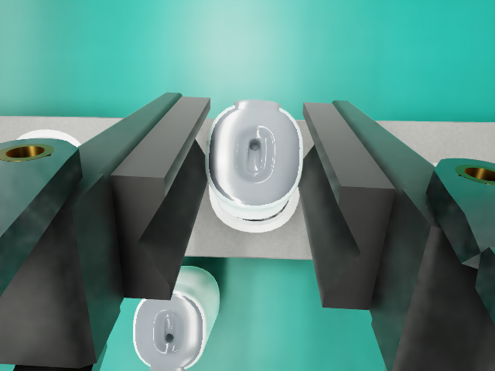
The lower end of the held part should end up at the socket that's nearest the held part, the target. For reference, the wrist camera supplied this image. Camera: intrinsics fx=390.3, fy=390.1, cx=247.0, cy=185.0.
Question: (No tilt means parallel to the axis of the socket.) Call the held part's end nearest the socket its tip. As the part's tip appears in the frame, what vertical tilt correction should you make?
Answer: Tip tilted up

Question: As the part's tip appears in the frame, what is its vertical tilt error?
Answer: Tip tilted down

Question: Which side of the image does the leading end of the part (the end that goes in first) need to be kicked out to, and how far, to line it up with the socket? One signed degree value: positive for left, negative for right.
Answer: -2°

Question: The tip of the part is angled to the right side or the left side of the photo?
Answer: It is angled to the left side.

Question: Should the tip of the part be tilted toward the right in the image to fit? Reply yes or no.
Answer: yes

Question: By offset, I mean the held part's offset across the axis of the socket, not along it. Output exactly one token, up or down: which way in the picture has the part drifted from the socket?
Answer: up

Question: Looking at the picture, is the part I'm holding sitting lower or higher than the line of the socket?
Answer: higher
